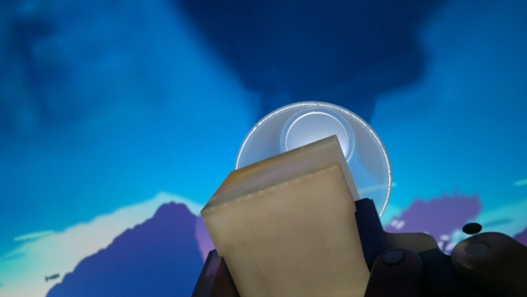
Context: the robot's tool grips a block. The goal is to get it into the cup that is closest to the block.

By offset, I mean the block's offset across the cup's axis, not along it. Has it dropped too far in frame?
No
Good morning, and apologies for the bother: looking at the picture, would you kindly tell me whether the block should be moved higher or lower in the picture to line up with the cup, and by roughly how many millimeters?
Lower, by 4.1 mm
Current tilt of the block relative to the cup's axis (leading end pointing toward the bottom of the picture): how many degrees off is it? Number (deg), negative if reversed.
-1.8
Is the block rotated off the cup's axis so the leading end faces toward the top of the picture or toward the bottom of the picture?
up
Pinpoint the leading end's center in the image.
(302, 204)
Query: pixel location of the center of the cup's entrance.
(310, 180)
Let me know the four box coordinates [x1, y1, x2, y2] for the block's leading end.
[230, 133, 375, 269]
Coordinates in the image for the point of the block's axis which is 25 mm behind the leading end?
(298, 226)
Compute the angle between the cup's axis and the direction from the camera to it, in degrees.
15.3
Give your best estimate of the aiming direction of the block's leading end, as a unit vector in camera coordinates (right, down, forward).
[0.14, -0.22, 0.96]
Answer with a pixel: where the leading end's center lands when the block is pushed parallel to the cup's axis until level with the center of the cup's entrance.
(308, 173)
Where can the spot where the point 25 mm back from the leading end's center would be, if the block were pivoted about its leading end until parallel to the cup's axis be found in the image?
(298, 224)
